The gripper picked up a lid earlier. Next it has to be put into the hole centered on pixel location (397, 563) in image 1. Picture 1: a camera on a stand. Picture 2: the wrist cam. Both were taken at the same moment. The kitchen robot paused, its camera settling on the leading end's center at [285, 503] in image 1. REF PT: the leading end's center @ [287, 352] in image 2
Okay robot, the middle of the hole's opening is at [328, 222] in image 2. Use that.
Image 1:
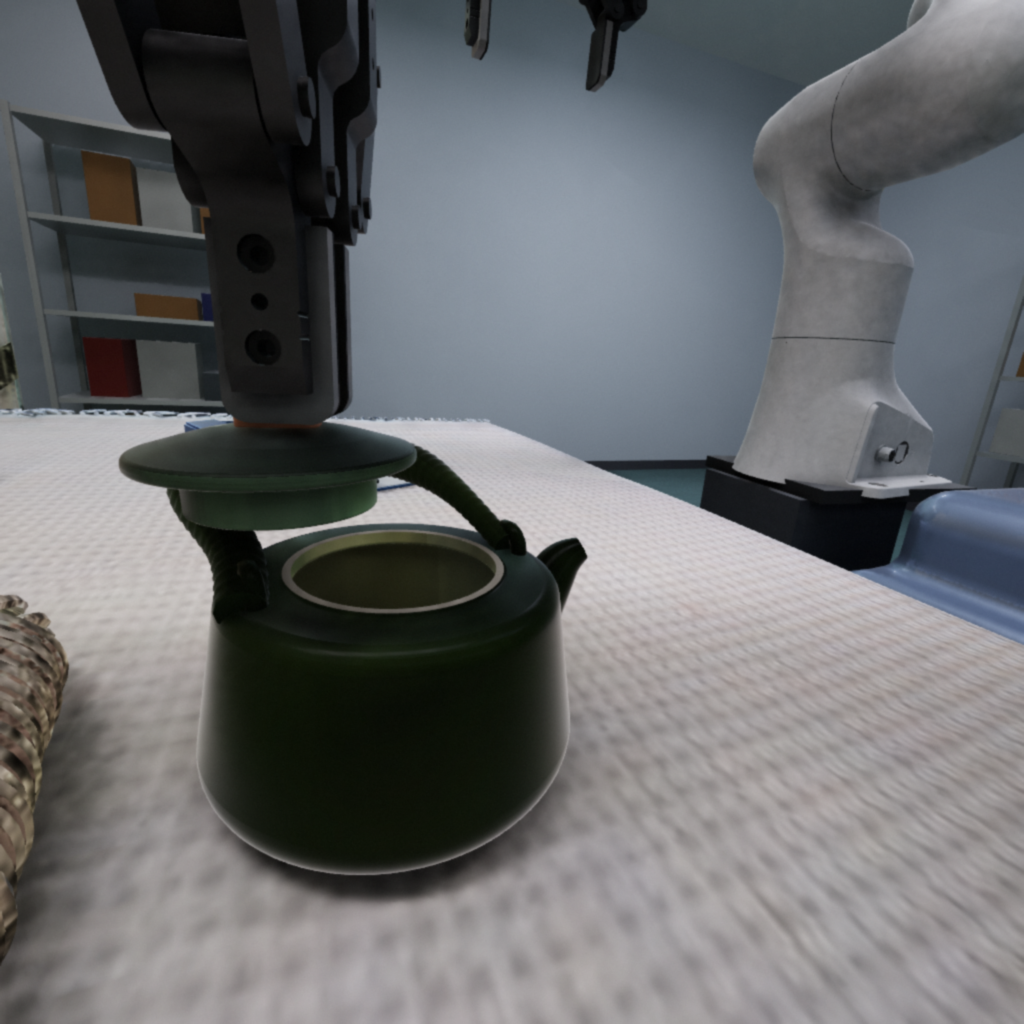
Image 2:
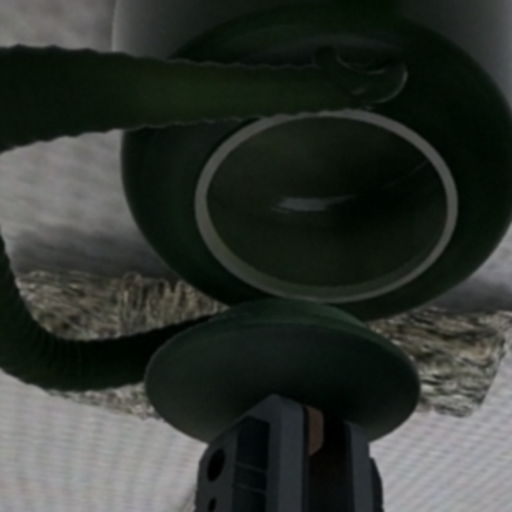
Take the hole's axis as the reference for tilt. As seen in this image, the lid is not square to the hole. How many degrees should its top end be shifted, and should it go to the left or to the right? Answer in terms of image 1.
2 degrees, to the right
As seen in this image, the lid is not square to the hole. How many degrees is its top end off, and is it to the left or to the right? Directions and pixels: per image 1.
2 degrees, to the left
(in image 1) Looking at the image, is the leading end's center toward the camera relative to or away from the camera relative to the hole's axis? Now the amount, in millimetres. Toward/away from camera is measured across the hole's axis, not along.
toward, 2.6 mm
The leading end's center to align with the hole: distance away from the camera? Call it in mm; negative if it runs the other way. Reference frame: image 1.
+2.6
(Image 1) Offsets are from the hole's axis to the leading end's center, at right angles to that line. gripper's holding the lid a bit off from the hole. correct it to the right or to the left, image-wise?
to the right
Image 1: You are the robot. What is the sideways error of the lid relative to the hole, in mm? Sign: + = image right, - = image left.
-26.2 mm
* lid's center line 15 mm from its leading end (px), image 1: [280, 439]
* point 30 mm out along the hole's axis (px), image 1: [398, 450]
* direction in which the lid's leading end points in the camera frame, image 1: [-0.04, 0.96, 0.28]
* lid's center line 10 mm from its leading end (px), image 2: [286, 389]
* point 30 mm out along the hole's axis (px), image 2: [333, 333]
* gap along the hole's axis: 17.7 mm
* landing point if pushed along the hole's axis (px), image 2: [288, 294]
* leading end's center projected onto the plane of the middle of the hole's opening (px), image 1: [289, 572]
